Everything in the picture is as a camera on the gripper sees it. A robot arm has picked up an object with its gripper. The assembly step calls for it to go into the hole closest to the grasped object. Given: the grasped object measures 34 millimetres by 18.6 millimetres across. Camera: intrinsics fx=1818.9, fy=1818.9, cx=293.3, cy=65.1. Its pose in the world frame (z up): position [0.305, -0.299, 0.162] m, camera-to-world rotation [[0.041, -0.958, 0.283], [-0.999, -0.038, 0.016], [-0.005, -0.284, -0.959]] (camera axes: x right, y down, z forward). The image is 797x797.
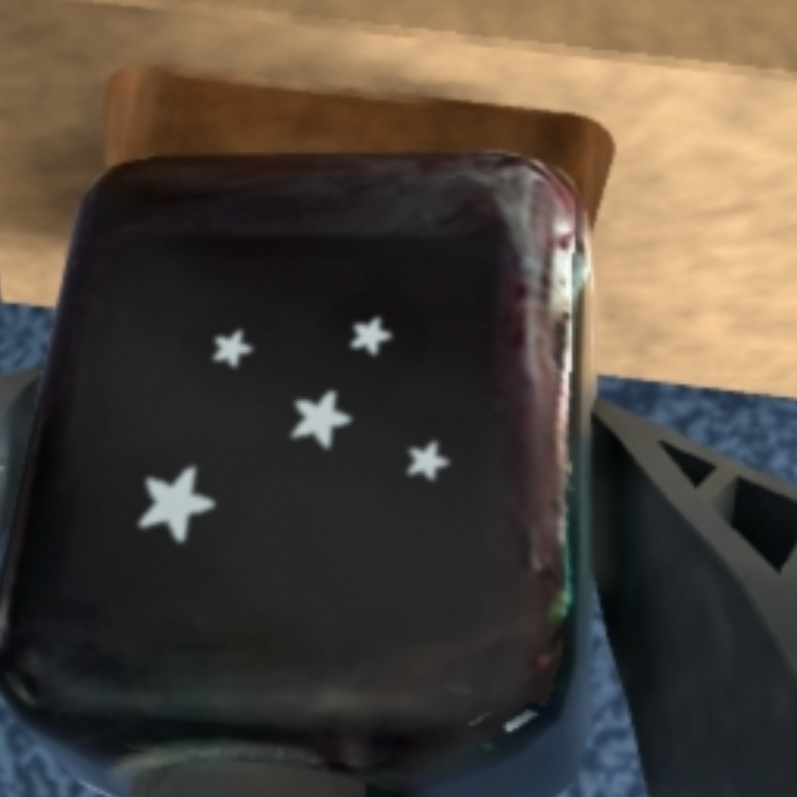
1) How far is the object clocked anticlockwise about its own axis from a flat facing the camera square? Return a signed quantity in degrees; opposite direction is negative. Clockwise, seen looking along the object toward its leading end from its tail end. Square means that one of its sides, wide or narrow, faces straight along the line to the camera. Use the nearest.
13

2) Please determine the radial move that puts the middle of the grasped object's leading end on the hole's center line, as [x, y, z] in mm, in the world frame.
[0.0, -0.1, 0.0]

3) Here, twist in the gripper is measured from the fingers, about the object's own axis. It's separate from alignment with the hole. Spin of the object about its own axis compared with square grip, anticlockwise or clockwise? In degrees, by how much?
12 deg anticlockwise

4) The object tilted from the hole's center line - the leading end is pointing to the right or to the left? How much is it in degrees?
0 deg

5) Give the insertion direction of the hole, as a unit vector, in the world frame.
[0.90, -0.08, -0.42]

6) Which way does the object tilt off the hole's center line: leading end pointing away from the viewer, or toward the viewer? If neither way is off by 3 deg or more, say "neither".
Toward

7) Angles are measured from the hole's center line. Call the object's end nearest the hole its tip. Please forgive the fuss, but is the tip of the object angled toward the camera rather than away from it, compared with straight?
Yes

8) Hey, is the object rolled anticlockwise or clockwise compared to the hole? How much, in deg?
13 deg anticlockwise

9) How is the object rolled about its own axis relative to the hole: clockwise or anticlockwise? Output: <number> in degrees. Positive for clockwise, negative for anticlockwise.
-13

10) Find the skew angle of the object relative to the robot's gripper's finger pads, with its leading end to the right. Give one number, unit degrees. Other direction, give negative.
4

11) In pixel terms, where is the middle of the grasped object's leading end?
(344, 222)

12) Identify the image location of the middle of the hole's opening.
(350, 178)

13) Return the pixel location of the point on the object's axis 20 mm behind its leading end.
(313, 495)

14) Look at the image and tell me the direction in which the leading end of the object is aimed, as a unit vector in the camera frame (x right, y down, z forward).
[0.11, -0.81, 0.58]

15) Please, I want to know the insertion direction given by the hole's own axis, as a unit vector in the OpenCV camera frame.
[0.12, -0.74, 0.66]

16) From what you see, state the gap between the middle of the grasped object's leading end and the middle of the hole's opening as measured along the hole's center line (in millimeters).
3.8

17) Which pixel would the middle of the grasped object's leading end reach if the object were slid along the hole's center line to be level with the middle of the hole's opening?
(349, 179)

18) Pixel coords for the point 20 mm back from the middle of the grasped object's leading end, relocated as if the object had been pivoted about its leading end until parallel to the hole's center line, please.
(313, 481)
